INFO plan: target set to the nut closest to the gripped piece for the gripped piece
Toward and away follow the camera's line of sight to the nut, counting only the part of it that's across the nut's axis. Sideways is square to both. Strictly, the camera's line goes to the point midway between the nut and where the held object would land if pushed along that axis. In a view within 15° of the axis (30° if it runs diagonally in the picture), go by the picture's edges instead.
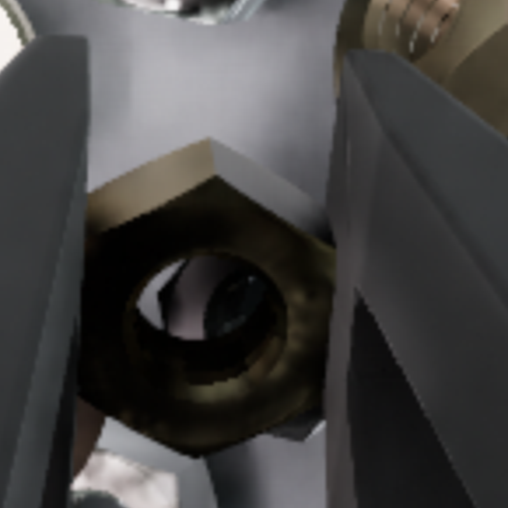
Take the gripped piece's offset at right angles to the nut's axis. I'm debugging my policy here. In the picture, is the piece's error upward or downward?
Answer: Upward
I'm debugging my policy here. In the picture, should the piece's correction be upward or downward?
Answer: Downward
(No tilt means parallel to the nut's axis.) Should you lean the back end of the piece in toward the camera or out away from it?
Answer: away
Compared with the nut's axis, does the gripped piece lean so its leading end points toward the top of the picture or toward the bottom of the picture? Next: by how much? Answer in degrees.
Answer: up, 23°
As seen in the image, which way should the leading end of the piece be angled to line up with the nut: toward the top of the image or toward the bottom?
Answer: bottom
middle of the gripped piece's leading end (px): (198, 272)
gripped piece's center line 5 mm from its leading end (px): (203, 309)
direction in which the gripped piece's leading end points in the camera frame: [-0.11, -0.39, 0.91]
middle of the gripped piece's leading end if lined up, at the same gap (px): (230, 349)
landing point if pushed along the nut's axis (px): (233, 255)
